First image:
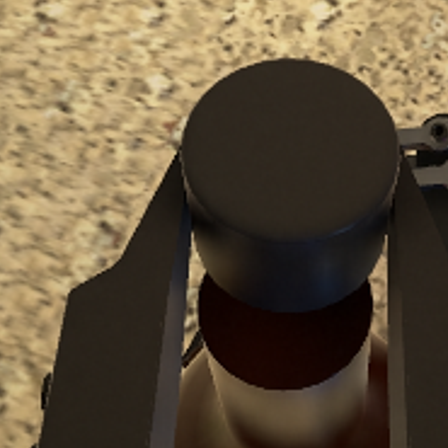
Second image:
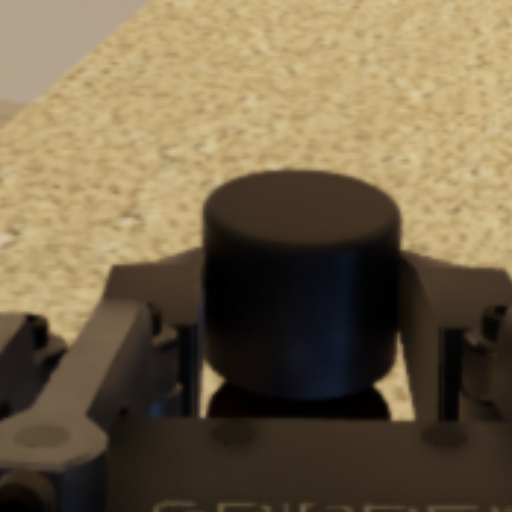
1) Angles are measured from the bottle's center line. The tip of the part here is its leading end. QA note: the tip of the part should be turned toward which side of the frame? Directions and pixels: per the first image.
Right

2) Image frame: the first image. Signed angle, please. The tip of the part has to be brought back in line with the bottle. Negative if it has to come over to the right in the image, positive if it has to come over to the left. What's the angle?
-2°

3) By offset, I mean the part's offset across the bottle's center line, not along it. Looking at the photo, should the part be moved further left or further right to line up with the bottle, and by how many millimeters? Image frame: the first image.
Further left, 1.8 mm

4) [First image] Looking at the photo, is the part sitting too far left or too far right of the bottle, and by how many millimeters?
Too far right, 1.8 mm

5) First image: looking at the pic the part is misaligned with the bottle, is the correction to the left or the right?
to the left

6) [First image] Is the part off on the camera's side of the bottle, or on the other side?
the other side

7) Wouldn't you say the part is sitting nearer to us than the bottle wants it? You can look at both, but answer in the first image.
No

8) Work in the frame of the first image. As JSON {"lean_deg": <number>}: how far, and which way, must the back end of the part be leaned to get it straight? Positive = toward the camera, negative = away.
{"lean_deg": 5}
